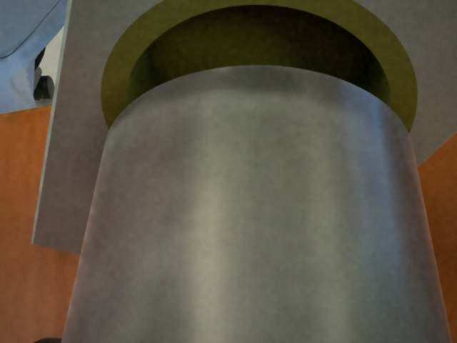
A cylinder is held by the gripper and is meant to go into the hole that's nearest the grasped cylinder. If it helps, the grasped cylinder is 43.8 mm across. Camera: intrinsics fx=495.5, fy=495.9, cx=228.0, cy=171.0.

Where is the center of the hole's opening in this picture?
(255, 122)

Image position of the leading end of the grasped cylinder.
(255, 175)

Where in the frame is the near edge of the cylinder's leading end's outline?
(259, 64)

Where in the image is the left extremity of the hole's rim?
(127, 118)

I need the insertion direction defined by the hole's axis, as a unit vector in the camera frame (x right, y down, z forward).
[0.06, -0.77, 0.64]

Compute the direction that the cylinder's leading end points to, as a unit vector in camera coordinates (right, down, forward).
[0.04, -0.83, 0.56]

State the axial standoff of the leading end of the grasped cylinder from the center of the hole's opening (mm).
14.6

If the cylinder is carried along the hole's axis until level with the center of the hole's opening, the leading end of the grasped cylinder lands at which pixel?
(257, 106)

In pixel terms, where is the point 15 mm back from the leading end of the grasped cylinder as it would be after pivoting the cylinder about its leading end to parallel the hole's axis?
(253, 265)

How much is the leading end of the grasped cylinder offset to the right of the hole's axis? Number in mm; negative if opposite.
0.3

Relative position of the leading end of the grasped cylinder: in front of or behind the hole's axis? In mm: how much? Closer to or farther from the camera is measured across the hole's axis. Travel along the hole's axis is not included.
3.5 mm in front

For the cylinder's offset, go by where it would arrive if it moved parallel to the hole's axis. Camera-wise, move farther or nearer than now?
Farther

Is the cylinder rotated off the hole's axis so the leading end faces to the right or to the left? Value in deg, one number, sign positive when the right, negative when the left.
-1

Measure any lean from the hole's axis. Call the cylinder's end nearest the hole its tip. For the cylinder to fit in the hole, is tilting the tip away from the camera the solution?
Yes

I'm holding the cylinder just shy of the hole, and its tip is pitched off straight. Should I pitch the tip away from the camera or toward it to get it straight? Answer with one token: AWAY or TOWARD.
AWAY
